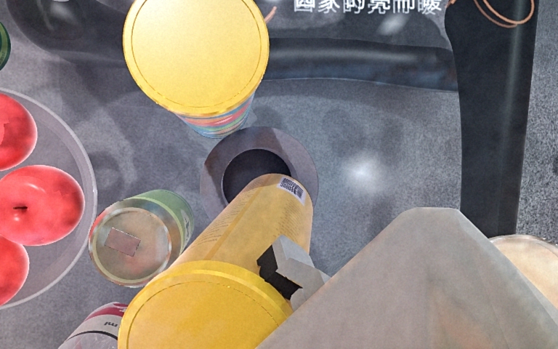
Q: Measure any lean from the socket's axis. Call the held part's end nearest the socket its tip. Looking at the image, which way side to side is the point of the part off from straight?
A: Right
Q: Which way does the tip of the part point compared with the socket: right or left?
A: Right
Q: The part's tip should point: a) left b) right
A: a
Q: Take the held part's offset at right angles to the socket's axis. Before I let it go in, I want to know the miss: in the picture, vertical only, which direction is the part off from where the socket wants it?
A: Down
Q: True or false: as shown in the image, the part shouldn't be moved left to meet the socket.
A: False
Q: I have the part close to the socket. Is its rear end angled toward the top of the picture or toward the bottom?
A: Bottom
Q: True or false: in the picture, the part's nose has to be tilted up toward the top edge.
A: False
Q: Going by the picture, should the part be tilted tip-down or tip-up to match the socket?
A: tip-down
